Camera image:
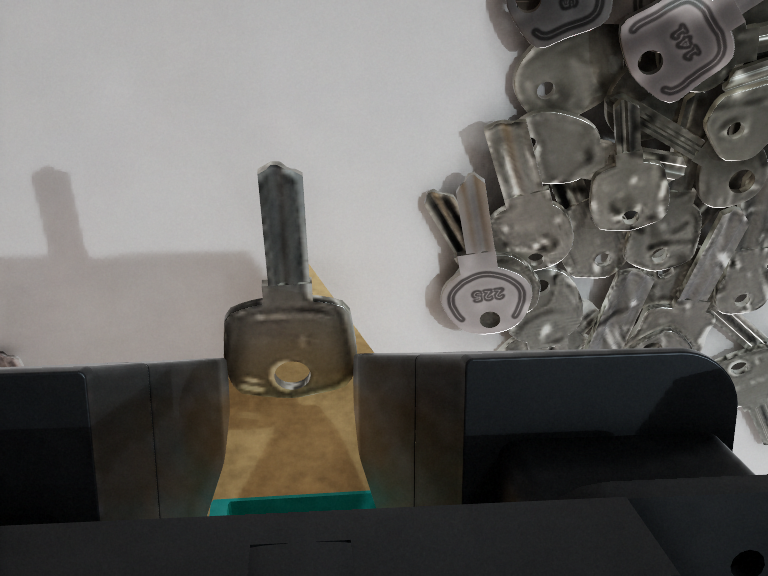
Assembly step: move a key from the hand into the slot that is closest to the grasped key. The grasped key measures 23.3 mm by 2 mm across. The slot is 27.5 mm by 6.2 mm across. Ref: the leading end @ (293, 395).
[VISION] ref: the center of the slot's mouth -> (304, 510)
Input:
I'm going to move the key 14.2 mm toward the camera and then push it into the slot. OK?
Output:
Yes. It's already straight, so go ahead.
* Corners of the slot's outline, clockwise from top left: (228, 501), (379, 492), (381, 519), (225, 528)
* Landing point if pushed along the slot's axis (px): (299, 453)
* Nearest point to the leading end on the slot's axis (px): (298, 450)
